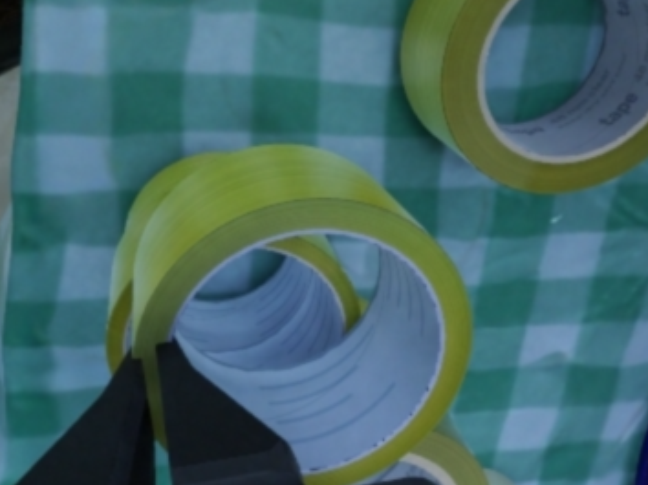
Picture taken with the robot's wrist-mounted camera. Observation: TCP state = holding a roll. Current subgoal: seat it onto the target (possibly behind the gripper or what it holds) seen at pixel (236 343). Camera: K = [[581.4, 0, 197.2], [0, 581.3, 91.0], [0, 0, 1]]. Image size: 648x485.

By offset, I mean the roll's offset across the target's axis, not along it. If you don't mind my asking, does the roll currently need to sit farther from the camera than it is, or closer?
farther
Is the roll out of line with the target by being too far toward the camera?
Yes
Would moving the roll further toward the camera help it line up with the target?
No
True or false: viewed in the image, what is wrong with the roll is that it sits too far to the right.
True
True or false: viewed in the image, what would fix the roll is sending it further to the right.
False
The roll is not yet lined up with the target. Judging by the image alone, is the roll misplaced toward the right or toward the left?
Toward the right
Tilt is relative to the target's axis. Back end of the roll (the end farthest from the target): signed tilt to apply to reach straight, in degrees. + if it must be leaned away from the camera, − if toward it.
2.7°
